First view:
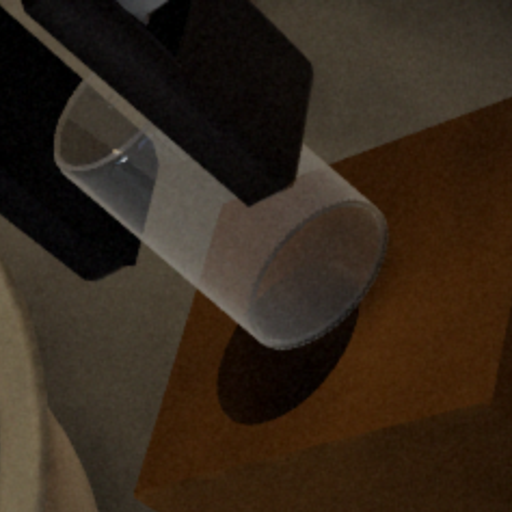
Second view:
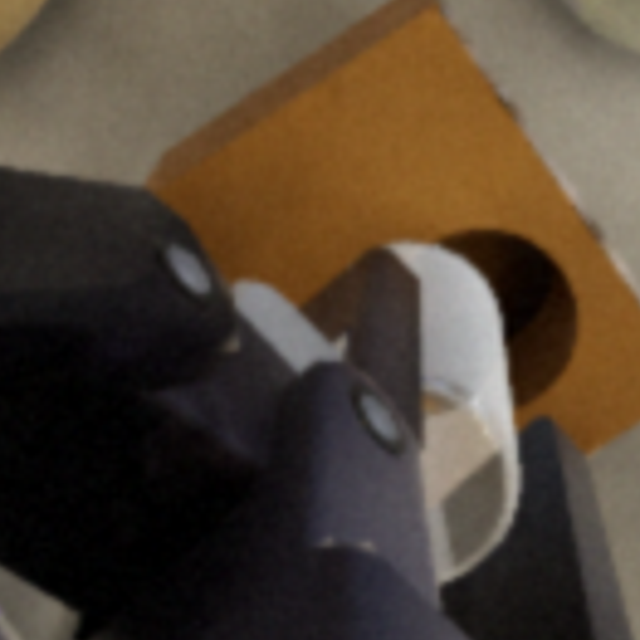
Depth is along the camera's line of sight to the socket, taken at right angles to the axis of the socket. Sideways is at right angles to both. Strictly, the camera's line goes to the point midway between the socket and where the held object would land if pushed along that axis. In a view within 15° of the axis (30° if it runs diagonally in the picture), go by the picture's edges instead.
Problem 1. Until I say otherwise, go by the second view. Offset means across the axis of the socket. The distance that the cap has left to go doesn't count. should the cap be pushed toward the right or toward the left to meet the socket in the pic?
toward the right
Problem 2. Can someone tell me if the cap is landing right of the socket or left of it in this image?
It's landing left of it.
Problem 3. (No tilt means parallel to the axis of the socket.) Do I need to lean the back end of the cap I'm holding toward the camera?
No.
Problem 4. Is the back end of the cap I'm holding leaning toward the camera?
Yes.
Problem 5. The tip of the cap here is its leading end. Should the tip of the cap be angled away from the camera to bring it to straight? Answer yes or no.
no
